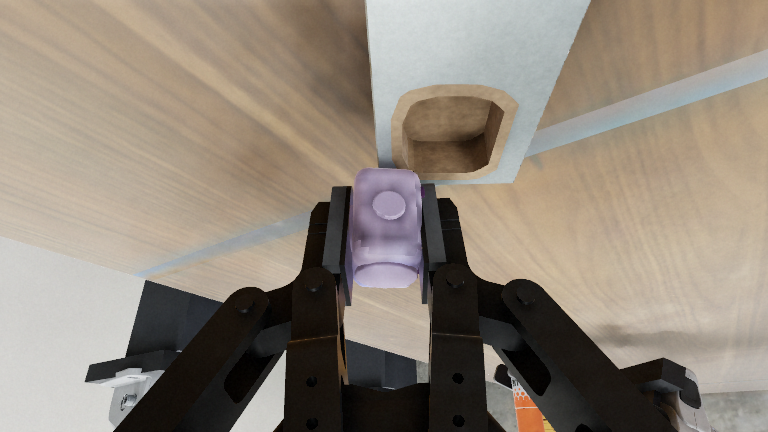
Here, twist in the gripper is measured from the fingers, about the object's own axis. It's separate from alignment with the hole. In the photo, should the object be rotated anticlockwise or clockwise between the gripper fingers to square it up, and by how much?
It should be rotated 5.6° anticlockwise between the fingers.

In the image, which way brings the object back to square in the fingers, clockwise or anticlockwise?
anticlockwise

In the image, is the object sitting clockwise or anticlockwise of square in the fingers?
clockwise

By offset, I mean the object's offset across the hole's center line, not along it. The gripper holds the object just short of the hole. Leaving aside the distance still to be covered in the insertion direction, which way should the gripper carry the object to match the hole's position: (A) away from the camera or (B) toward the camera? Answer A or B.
B

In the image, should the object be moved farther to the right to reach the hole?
Yes

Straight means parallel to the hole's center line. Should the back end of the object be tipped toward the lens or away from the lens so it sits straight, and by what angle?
Away from the lens, 1.6°
